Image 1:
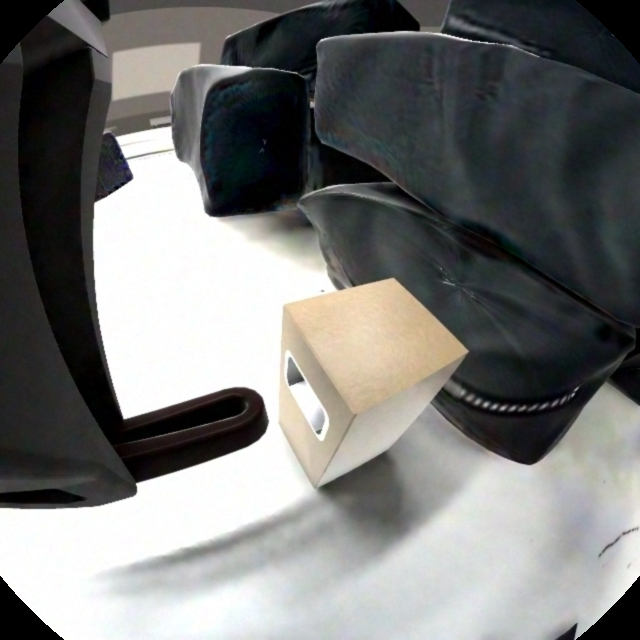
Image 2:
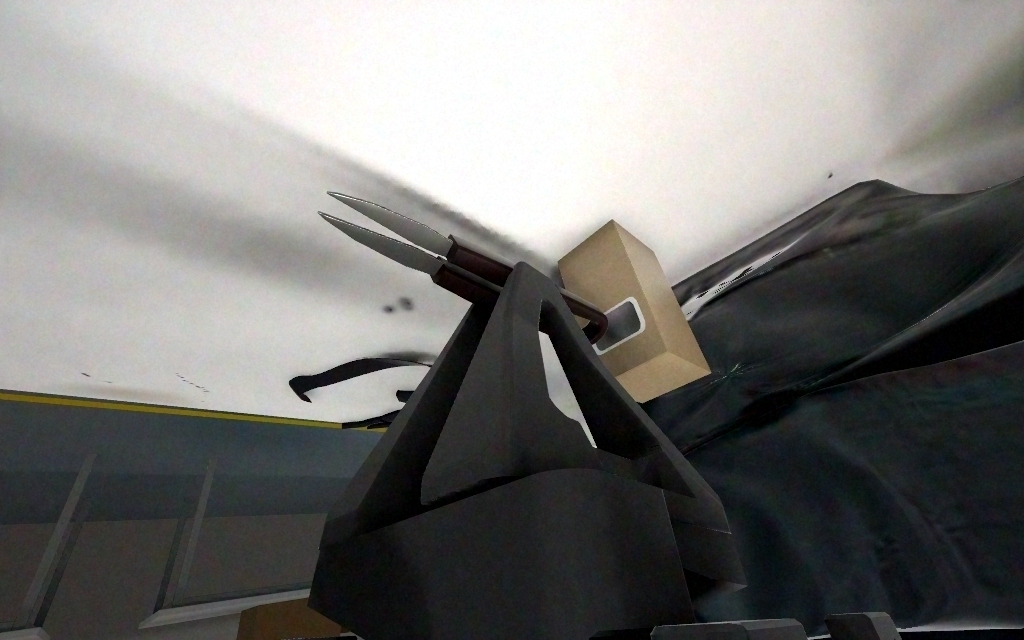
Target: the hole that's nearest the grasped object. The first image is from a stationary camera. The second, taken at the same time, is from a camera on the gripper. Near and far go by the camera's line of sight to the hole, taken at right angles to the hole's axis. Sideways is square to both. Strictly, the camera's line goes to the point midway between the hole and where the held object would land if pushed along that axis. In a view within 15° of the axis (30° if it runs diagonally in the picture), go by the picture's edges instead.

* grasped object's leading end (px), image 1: (265, 405)
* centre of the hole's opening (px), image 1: (303, 396)
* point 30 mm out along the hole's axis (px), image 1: (202, 432)
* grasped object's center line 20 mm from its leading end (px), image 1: (190, 431)
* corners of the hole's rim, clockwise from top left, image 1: (288, 352), (326, 415), (319, 437), (286, 381)
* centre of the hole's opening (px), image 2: (614, 326)
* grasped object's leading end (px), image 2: (598, 331)
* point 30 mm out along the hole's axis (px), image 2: (569, 304)
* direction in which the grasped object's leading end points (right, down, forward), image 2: [0.73, 0.30, 0.62]
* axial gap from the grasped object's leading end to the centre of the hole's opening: 12.4 mm
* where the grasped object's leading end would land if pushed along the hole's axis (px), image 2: (615, 339)
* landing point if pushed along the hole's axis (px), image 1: (308, 389)
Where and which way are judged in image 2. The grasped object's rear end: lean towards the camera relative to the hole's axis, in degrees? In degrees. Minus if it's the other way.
-1
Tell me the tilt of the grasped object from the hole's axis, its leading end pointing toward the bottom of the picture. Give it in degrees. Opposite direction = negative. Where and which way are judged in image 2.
1
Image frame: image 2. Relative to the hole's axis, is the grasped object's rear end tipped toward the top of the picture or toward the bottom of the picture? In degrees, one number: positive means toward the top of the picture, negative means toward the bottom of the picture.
1
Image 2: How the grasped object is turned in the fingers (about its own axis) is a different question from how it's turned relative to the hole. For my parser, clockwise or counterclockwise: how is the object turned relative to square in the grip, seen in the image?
counterclockwise
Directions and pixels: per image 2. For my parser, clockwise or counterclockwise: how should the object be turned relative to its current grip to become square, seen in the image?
clockwise
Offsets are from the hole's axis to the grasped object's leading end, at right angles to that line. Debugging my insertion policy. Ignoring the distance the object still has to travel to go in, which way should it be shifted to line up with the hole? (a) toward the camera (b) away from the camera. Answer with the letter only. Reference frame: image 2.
b
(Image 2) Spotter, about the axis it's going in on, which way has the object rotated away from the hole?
Counterclockwise
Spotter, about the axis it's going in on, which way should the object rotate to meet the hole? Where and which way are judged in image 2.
Clockwise
